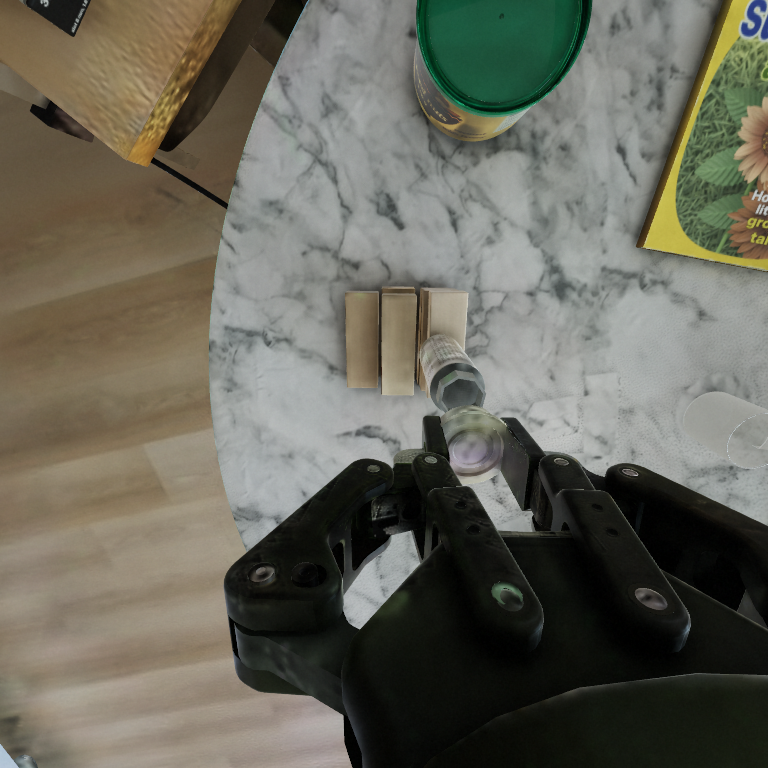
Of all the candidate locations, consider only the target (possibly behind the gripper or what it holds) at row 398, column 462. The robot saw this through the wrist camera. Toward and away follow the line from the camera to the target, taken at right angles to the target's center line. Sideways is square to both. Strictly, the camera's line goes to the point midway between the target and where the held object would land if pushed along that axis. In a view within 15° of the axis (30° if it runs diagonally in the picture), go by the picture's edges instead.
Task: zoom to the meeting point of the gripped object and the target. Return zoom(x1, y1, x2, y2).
zoom(400, 360, 530, 490)
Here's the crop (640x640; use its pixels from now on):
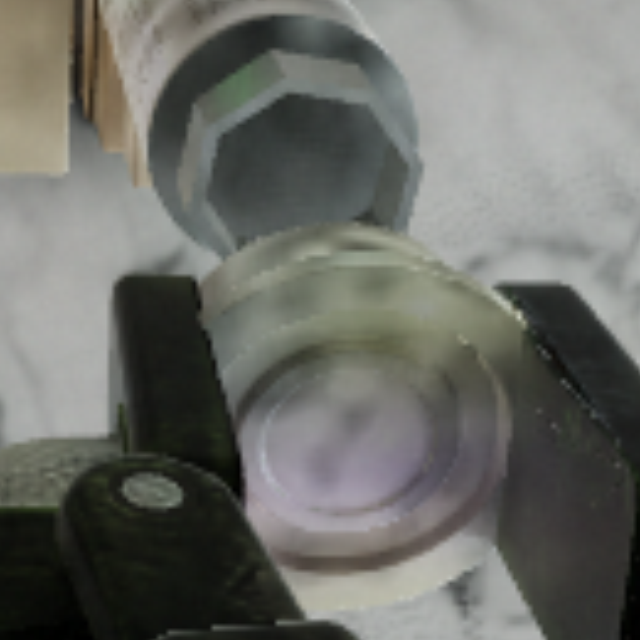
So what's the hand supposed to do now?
Swing the gripped object's tail end 4° right and 7° closer to the camera, pivoting on its leading end. Shift the gripped object 5.2 mm right and 5.6 mm closer to the camera. Then push it straight on.
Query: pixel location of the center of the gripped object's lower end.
(322, 360)
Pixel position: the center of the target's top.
(305, 189)
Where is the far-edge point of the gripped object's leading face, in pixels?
(379, 477)
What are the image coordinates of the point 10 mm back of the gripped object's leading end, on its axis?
(342, 426)
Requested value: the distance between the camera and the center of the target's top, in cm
19.6 cm
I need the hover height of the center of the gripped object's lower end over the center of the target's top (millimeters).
23.5
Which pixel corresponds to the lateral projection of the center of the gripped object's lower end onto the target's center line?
(353, 284)
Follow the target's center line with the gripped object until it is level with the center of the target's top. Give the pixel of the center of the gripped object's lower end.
(278, 257)
